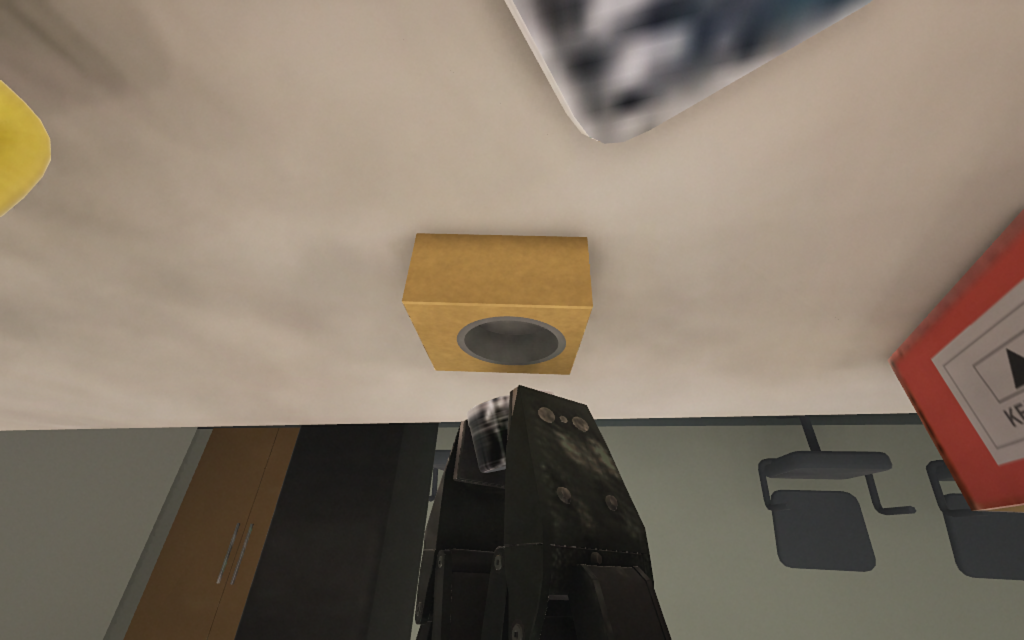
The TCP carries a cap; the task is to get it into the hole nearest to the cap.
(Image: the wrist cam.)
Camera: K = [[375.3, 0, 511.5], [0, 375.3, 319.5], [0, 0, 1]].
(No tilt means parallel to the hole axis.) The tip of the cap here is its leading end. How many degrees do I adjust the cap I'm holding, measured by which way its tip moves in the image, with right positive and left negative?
15.3°
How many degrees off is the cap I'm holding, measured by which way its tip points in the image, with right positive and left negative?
-15.3°
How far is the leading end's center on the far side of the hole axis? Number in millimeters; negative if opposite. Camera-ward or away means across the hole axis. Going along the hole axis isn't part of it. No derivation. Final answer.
12
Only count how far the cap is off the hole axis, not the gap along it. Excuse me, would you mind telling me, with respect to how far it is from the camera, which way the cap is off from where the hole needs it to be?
Too far from the camera
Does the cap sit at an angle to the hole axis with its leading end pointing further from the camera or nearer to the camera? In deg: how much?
nearer, 5.7°
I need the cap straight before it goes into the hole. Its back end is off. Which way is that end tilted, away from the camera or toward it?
Away from the camera.
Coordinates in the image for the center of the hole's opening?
(511,343)
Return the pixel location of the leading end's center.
(510,403)
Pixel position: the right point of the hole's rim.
(558,345)
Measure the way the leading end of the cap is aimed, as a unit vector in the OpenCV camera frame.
[-0.23, -0.89, 0.40]
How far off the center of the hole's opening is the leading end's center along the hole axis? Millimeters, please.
18 mm
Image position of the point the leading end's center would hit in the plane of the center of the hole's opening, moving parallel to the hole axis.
(512,357)
